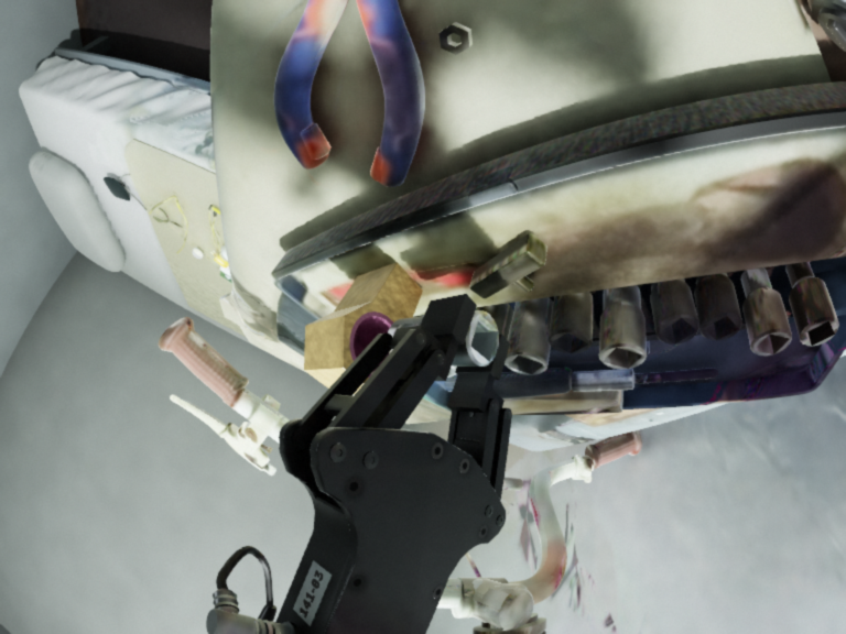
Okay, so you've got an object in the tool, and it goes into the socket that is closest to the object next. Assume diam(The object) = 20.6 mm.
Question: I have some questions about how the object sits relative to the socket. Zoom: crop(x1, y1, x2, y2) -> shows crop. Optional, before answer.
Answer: crop(310, 240, 530, 460)
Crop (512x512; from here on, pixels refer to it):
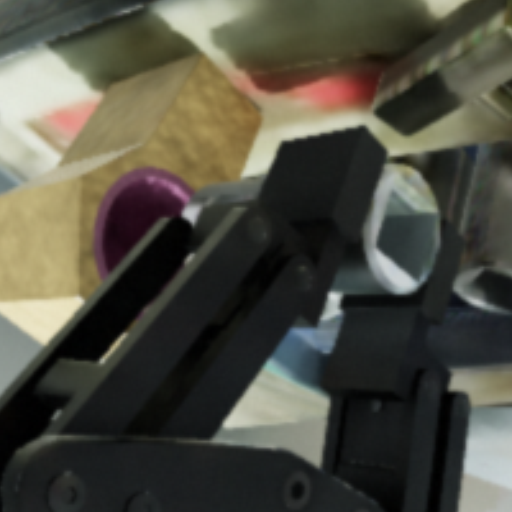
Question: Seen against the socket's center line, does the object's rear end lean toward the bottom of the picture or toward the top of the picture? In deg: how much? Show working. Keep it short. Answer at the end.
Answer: Leading end at (217, 236)
30 mm back along its center line: (335, 232)
If it were straight, that would be at (341, 219)
The difference has a component of 12.1 px toward the bottom of the picture
At about 5.87 px/mm, that's 12.1 / 5.87 = 2.1 mm
Its rear end leans asin(2.1 / 30) = 4° that way, so its leading end points toward the top of the picture
Answer: 4° down
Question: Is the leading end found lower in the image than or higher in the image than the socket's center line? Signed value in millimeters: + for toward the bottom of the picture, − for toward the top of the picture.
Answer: -0.3
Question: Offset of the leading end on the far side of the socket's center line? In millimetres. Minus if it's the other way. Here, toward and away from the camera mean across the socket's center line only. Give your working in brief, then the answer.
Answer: Leading end at (217, 236), socket at (157, 246)
Gap along the axis ≈ 7.3 mm
Pushed straight in, it lands at (192, 239)
Its miss has a component of 34.9 px to the far side
Scale that way ≈ 3.76 px/mm
Offset = 34.9 / 3.76 = 9.3 mm
Answer: 9.3
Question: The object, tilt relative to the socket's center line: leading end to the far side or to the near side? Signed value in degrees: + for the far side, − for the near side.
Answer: 4
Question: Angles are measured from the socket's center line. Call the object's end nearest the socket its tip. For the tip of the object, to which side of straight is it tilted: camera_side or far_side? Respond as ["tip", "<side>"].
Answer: ["tip", "far_side"]
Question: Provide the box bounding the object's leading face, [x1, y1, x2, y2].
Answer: [176, 183, 255, 289]
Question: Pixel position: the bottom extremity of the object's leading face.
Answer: (222, 289)
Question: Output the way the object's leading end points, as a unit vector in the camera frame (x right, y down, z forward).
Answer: [-0.70, 0.07, 0.71]
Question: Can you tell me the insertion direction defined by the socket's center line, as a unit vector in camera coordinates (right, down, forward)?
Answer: [-0.74, 0.14, 0.66]
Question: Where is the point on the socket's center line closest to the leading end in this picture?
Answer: (183, 242)
